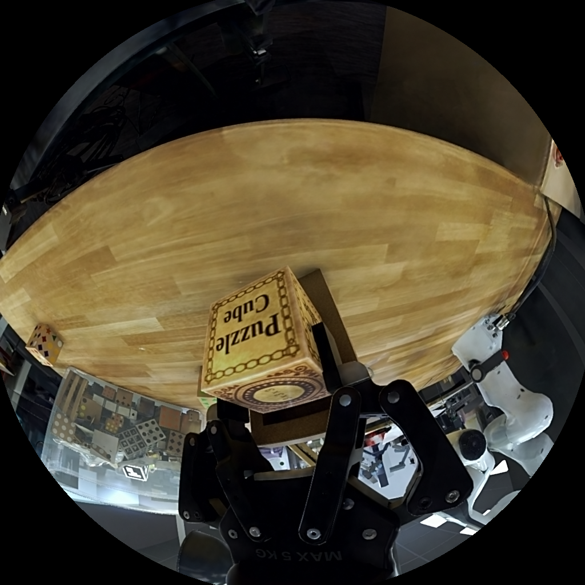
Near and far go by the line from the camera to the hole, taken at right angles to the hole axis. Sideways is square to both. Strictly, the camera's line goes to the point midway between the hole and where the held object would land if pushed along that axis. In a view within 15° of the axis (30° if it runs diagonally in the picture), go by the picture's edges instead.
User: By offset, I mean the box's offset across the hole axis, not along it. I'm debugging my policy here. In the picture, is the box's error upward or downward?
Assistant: Upward
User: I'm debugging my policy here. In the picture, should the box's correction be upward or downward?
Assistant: Downward
